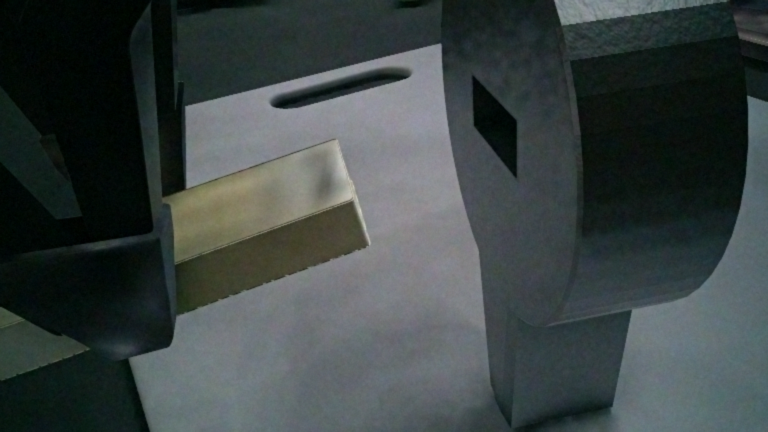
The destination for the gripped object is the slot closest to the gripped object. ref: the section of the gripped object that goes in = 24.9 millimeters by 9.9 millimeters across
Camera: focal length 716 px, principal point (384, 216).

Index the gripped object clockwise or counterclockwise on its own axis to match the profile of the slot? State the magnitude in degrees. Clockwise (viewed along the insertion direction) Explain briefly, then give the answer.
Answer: Across its leading end, its midline runs from (345, 165) to (361, 210)
Matched to the slot, that would run from (345, 164) to (361, 211)
So it's rolled about 2° clockwise
Answer: 2° counterclockwise
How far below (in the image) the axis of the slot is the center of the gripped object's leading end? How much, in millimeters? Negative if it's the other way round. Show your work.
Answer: Leading end at (353, 188), slot at (493, 123)
Gap along the axis ≈ 28.1 mm
Pushed straight in, it lands at (504, 163)
Its miss has a component of 41.0 px down in the image
Scale that way ≈ 5.4 px/mm
Offset = 41.0 / 5.4 = 7.6 mm
Answer: +7.6
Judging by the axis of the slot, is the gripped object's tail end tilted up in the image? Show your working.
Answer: Leading end at (353, 188)
30 mm back along its center line: (195, 243)
If it were straight, that would be at (184, 216)
The difference has a component of 28.9 px down in the image
At about 5.65 px/mm, that's 28.9 / 5.65 = 5.1 mm
Its tail end leans asin(5.1 / 30) = 10° that way, so its leading end points up in the image
Answer: no
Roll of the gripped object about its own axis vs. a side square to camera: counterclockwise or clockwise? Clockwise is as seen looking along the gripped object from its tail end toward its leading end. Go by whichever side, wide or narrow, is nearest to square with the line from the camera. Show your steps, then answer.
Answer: Across its leading end, its midline runs from (345, 165) to (361, 210)
Square to the camera, that would run from (344, 162) to (362, 214)
So it's rolled about 29° clockwise
Answer: clockwise
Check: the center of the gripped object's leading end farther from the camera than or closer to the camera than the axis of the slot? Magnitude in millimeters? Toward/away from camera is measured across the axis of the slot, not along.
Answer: 3.3 mm closer
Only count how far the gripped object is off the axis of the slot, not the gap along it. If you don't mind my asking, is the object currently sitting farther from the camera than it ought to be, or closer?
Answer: closer
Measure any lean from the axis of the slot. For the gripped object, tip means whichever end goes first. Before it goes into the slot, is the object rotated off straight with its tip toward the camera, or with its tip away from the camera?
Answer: It's rotated with its tip toward the camera.
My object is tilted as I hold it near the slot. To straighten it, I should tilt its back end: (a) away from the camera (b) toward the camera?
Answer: b
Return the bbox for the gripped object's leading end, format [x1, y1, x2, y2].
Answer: [336, 136, 372, 246]
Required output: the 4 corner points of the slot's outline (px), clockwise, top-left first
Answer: (472, 74), (516, 120), (516, 179), (473, 125)
